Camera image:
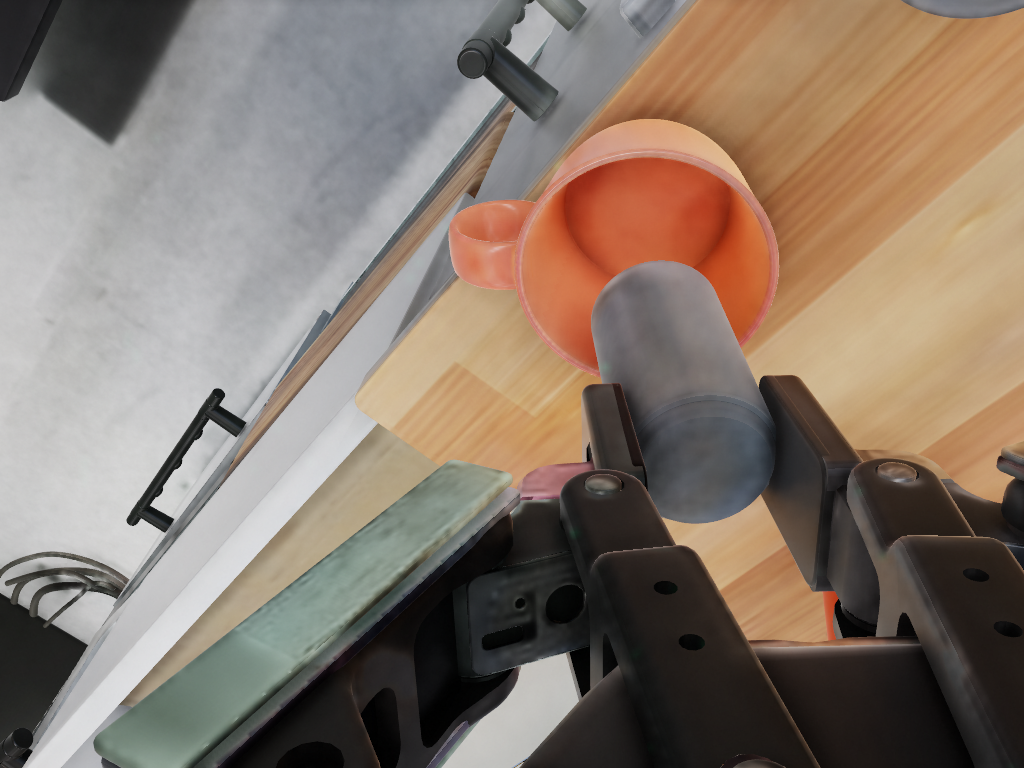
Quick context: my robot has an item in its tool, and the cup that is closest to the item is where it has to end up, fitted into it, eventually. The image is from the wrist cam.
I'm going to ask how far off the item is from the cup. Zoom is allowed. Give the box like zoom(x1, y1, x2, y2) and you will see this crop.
zoom(410, 0, 950, 540)
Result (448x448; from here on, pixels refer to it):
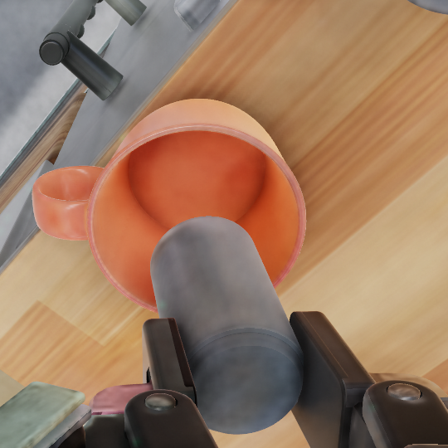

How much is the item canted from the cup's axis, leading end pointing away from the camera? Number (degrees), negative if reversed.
1.0

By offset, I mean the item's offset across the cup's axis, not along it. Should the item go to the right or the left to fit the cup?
It should go to the left.

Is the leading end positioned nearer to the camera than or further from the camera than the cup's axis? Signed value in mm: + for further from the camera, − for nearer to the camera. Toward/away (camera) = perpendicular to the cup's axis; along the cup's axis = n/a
6.3

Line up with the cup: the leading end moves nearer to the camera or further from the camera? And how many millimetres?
Nearer, 6.3 mm
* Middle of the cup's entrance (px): (193, 229)
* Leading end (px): (203, 263)
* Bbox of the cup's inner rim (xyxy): [93, 132, 297, 314]
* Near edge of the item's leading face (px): (204, 214)
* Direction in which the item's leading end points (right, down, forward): [-0.02, -0.53, 0.84]
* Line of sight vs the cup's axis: 27.0°
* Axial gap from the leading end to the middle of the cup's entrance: 7.4 mm
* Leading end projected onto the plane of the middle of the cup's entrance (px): (203, 250)
